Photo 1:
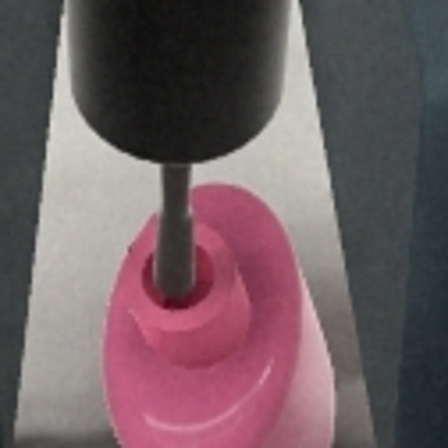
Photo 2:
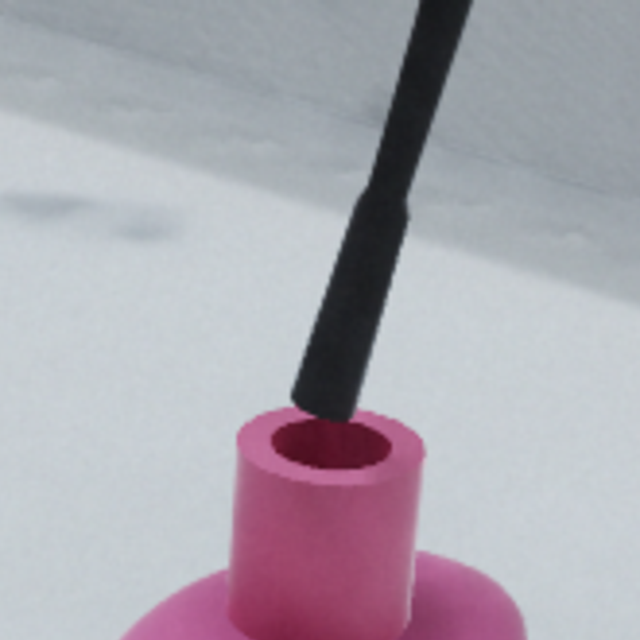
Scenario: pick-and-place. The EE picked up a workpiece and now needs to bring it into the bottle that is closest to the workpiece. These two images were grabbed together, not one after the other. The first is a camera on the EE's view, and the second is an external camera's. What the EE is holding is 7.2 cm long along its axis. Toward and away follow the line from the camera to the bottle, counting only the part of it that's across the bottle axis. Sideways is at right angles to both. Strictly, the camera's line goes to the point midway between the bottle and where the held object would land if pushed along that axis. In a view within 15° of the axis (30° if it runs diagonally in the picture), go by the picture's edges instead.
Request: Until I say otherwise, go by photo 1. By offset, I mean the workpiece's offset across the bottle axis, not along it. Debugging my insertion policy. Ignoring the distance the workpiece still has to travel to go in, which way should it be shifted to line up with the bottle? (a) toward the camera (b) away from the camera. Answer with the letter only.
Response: b

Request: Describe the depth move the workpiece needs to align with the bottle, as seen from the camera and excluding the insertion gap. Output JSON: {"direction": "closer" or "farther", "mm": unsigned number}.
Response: {"direction": "farther", "mm": 1.5}

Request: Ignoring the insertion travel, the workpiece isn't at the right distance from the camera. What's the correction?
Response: Move it farther from the camera.

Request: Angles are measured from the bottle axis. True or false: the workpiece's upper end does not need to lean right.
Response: true

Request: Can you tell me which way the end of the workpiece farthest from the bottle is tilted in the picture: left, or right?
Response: Right

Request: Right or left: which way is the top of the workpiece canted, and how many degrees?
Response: Right, 11.8 degrees

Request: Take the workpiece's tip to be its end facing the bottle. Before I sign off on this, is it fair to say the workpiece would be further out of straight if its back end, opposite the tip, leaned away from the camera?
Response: Yes

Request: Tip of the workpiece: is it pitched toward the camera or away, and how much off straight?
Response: Toward, 1.9°

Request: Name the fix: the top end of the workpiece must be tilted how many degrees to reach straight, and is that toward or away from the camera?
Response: 1.9 degrees toward the camera
